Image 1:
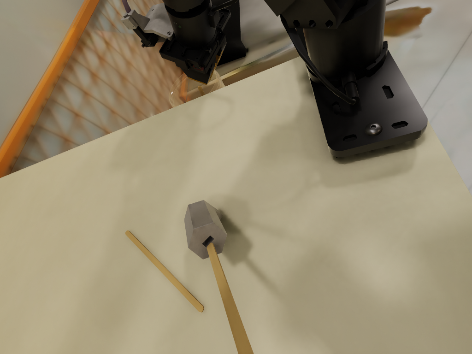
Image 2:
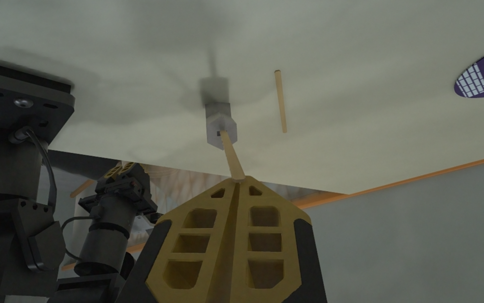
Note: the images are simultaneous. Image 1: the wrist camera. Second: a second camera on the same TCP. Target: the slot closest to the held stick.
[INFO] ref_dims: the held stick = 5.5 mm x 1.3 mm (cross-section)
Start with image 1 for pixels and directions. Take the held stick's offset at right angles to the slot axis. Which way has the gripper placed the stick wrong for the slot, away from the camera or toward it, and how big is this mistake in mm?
Away from the camera, 2.2 mm.

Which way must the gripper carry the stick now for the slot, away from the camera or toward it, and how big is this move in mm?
Toward the camera, 2.2 mm.

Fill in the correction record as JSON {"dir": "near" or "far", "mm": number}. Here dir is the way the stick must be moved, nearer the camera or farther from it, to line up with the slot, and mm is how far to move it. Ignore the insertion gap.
{"dir": "near", "mm": 2.2}
